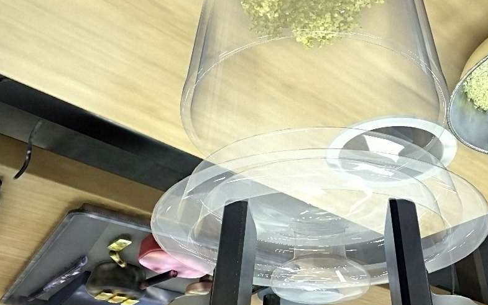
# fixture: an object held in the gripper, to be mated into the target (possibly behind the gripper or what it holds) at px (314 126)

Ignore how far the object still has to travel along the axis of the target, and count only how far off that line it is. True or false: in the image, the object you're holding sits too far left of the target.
False
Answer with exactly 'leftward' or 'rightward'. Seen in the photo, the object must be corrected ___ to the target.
leftward
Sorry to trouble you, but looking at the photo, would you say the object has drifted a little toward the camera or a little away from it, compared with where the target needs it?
toward
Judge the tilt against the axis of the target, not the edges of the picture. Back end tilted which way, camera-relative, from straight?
Away from the camera.
